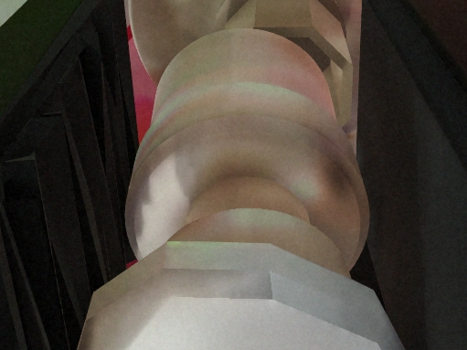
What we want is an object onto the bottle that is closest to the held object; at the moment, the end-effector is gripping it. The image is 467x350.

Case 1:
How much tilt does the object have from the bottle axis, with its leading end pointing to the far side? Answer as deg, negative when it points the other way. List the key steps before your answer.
If it were straight, the object would be seen about 23° from end-on
It's seen about 26° from end-on
Its rear end leans 26 - 23 = 3° to the far side, so its leading end points to the near side
Answer: -3
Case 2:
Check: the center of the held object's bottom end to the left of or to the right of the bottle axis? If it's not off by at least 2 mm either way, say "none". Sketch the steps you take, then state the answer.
Leading end at (243, 112), bottle at (283, 94)
Gap along the axis ≈ 3.3 mm
Pushed straight on, it lands at (244, 103)
Its miss has a component of 38.4 px left
Scale that way ≈ 7.29 px/mm
Offset = 38.4 / 7.29 = 5.3 mm
Answer: left
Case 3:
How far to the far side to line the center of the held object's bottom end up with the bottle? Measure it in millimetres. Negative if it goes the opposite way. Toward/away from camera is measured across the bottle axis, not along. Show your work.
Leading end at (243, 112), bottle at (283, 94)
Gap along the axis ≈ 3.3 mm
Pushed straight on, it lands at (244, 103)
Its miss has a component of 10.8 px to the far side
Scale that way ≈ 6.77 px/mm
Offset = 10.8 / 6.77 = 1.6 mm
Answer: -1.6
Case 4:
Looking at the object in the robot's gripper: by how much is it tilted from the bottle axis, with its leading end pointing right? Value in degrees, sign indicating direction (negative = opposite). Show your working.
Leading end at (243, 112)
30 mm back along its center line: (239, 253)
If it were straight, that would be at (227, 238)
The difference has a component of 12.4 px right
At about 10.59 px/mm, that's 12.4 / 10.59 = 1.2 mm
Its rear end leans asin(1.2 / 30) = 2° that way, so its leading end points left
Answer: -2
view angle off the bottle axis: 22°
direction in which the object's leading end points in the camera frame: [0.01, -0.47, 0.88]
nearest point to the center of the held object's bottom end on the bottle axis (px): (283, 103)
